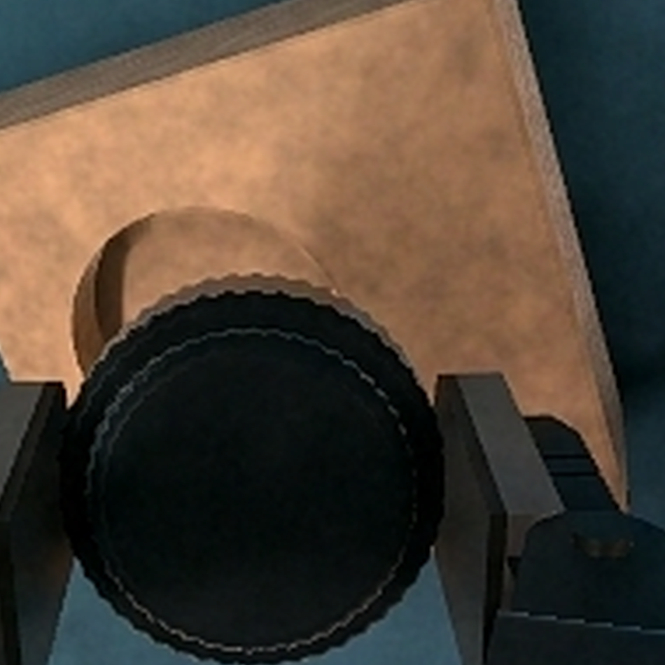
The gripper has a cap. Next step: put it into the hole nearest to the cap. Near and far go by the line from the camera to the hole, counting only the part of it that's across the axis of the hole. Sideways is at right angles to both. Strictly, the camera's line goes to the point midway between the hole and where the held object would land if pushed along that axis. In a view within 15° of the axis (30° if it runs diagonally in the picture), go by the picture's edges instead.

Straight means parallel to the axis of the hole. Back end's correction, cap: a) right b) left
b
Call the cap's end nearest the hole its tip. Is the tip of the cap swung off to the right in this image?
No.
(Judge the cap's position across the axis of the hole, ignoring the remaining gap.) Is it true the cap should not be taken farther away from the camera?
No
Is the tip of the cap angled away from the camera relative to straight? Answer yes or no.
yes
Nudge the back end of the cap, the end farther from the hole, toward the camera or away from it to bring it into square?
Away from it
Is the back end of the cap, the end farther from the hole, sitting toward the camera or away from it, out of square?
Toward the camera
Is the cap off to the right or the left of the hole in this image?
The right
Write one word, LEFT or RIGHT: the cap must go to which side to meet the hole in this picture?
LEFT
